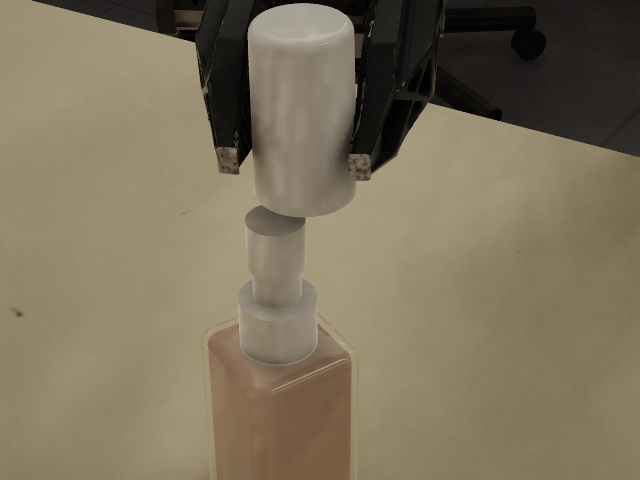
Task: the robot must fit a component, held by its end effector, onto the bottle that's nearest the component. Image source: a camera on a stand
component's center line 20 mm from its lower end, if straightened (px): (304, 114)
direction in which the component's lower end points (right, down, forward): [0.02, 0.83, 0.56]
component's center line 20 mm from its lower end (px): (303, 114)

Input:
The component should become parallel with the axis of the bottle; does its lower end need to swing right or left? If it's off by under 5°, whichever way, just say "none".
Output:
none
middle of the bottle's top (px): (275, 216)

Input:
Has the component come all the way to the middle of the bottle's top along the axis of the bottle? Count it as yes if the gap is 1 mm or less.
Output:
no

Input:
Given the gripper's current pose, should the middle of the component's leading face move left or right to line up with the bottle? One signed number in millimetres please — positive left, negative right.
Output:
7.3

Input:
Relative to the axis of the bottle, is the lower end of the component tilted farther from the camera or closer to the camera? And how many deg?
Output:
0°
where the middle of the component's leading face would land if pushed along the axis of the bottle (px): (306, 216)
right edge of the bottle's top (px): (305, 215)
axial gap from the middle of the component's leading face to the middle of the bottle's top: 7.5 mm
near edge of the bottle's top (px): (275, 233)
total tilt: 1°
